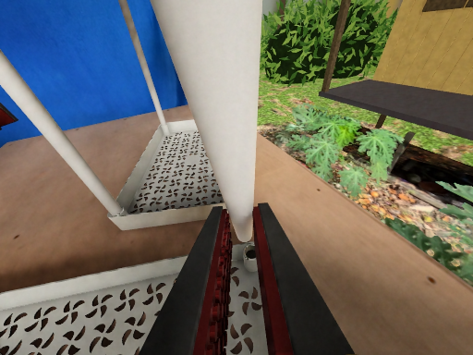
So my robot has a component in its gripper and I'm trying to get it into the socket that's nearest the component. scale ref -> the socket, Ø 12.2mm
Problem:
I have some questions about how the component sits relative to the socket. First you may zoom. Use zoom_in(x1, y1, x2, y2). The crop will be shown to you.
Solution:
zoom_in(190, 190, 290, 290)
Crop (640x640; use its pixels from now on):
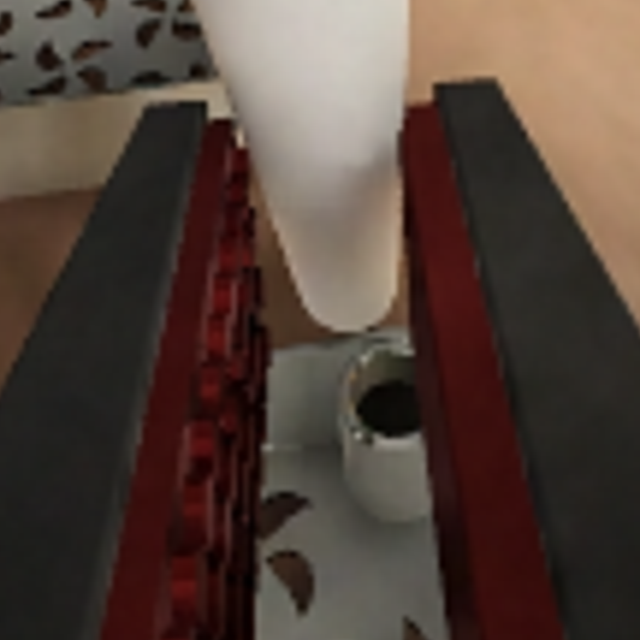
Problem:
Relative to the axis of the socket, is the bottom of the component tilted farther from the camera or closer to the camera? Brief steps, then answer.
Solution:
If it were straight, the component would be seen about 31° from end-on
It's seen about 11° from end-on
Its rear end leans 31 - 11 = 20° closer to the camera, so its bottom points farther from the camera
Final answer: farther
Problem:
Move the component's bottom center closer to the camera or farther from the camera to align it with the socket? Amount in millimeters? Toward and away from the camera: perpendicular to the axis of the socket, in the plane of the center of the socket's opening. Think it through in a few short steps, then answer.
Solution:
Bottom at (347, 281), socket at (394, 392)
Gap along the axis ≈ 30.4 mm
Pushed straight in, it lands at (357, 398)
Its miss has a component of 4.8 px closer to the camera
Scale that way ≈ 6.89 px/mm
Offset = 4.8 / 6.89 = 0.7 mm
Final answer: 0.7 mm farther
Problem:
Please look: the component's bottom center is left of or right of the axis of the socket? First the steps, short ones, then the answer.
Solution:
Bottom at (347, 281), socket at (394, 392)
Gap along the axis ≈ 30.4 mm
Pushed straight in, it lands at (357, 398)
Its miss has a component of 37.2 px left
Scale that way ≈ 7.05 px/mm
Offset = 37.2 / 7.05 = 5.3 mm
Final answer: left
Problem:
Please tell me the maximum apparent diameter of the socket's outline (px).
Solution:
88
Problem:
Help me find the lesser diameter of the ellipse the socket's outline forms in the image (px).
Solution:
84
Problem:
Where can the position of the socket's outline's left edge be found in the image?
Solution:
(350, 393)
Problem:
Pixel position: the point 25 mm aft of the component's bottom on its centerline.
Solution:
(340, 234)
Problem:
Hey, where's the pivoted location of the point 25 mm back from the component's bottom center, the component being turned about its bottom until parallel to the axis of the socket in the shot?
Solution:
(337, 155)
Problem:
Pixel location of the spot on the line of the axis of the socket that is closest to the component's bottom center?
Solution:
(389, 274)
